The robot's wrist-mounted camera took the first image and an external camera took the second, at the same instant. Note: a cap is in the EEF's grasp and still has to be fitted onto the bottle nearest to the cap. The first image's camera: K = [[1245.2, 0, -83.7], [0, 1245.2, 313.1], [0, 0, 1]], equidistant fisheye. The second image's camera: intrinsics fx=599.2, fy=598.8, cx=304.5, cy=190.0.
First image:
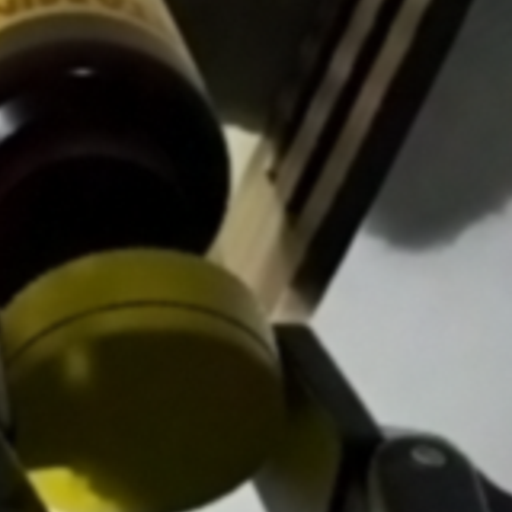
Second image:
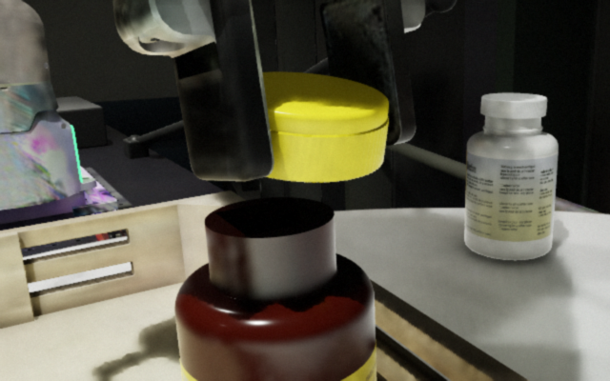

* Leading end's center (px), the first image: (129, 357)
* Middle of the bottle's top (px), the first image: (89, 254)
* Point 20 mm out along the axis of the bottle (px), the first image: (102, 329)
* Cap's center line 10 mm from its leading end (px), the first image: (136, 411)
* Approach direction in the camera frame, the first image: [0.03, -0.54, 0.84]
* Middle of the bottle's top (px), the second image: (269, 215)
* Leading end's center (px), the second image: (299, 150)
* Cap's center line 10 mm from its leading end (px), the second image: (302, 109)
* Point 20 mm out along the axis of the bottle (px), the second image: (264, 135)
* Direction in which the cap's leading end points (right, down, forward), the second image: [-0.08, 0.92, 0.39]
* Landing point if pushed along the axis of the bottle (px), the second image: (302, 216)
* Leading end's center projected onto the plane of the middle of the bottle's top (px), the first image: (117, 294)
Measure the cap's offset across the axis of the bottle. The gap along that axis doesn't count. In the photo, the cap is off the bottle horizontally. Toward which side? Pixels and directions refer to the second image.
The right side
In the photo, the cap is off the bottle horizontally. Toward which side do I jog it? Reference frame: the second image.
The left side
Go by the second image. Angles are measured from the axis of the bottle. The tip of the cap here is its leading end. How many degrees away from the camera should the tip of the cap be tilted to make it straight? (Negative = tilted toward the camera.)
-8°
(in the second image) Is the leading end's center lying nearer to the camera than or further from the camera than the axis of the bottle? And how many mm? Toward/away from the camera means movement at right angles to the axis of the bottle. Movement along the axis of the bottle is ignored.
Nearer, 2.1 mm
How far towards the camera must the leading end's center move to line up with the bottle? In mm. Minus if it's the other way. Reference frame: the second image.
-2.1
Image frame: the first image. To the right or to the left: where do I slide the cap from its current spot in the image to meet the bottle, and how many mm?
To the left, 2.9 mm
